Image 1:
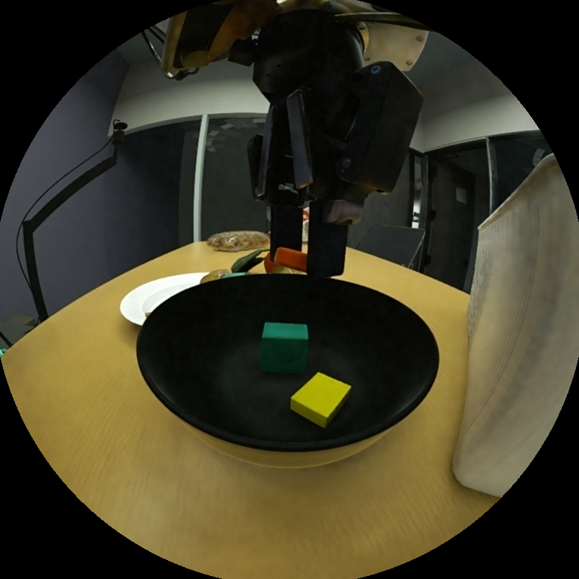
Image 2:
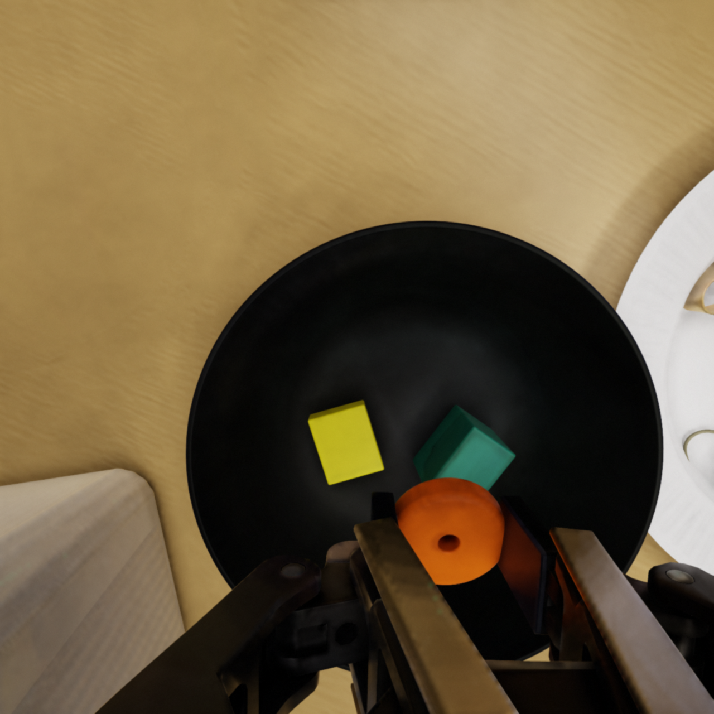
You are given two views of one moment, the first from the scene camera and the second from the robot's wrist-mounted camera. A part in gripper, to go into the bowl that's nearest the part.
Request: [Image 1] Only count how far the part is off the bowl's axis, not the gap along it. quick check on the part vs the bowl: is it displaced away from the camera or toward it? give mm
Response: away from the camera, 11 mm

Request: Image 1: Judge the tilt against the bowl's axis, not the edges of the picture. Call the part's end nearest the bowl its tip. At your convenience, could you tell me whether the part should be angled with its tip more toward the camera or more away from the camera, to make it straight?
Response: Away

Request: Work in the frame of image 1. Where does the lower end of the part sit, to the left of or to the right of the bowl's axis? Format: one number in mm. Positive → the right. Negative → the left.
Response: +6

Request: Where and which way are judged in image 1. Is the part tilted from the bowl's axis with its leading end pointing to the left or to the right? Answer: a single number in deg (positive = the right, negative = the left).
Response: -13
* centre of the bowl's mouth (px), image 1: (289, 308)
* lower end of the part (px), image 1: (302, 270)
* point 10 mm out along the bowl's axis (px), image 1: (290, 292)
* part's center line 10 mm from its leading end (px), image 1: (306, 254)
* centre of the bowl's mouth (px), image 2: (422, 465)
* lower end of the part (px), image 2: (444, 521)
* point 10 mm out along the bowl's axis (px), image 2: (425, 475)
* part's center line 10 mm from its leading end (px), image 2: (449, 544)
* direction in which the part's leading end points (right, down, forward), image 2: [0.01, -0.40, 0.92]
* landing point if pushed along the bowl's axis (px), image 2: (435, 496)
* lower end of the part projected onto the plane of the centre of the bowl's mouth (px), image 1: (300, 302)
